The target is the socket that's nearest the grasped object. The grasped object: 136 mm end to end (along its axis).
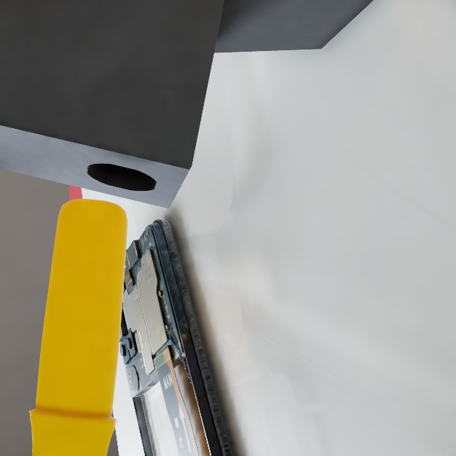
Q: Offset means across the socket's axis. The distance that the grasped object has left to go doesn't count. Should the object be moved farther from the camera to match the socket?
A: Yes

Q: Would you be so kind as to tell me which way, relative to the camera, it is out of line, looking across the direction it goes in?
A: Toward the camera

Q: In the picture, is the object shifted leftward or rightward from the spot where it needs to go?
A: It's shifted leftward.

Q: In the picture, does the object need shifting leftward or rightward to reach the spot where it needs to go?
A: It needs shifting rightward.

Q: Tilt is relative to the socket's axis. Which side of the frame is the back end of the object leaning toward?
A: Right
